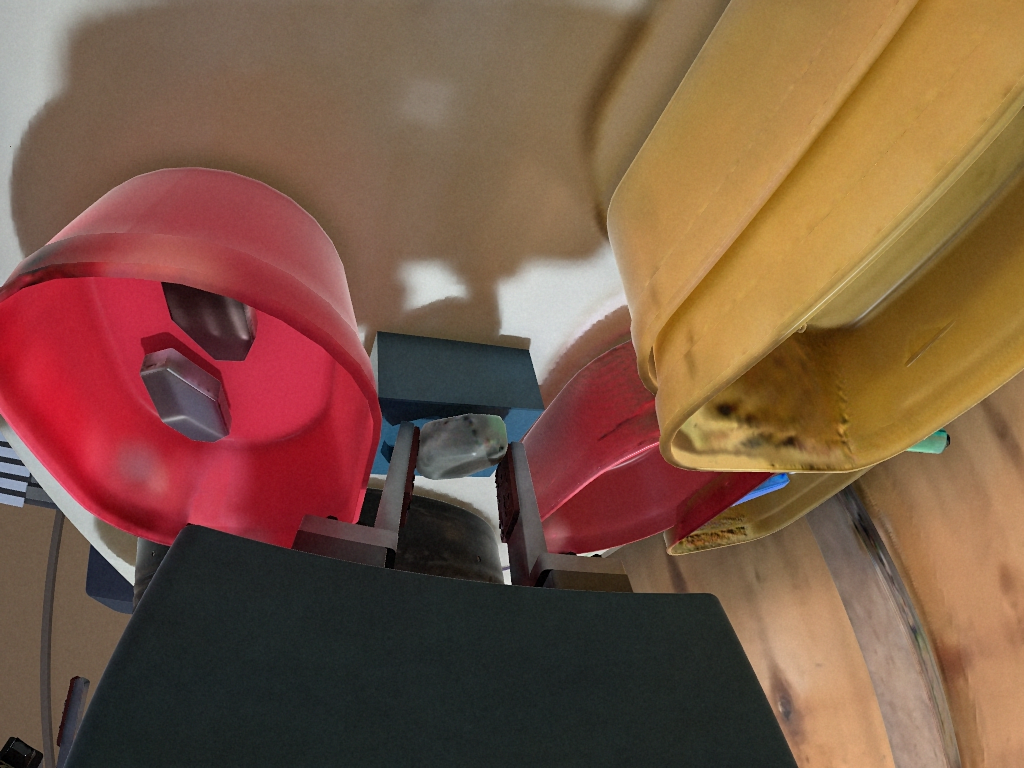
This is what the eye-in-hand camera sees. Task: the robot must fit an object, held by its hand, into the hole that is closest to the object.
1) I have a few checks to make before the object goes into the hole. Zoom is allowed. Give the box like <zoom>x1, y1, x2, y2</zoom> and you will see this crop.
<zoom>360, 270, 610, 520</zoom>
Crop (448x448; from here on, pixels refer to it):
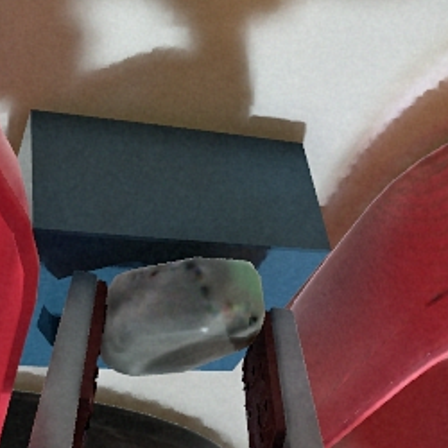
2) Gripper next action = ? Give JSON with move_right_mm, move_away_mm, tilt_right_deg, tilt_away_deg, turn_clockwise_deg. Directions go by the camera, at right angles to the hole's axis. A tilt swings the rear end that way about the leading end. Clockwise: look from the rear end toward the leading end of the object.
{"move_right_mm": -15.6, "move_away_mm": 19.9, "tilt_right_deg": 2, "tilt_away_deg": -12, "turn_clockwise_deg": 0}
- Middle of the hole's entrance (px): (110, 310)
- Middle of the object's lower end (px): (172, 285)
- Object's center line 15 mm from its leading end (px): (179, 348)
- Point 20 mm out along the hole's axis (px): (118, 383)
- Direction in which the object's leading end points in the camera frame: [-0.13, -0.91, 0.39]
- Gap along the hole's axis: 6 mm
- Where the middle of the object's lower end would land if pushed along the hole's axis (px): (169, 262)
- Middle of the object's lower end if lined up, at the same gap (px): (112, 332)
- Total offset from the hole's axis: 25 mm
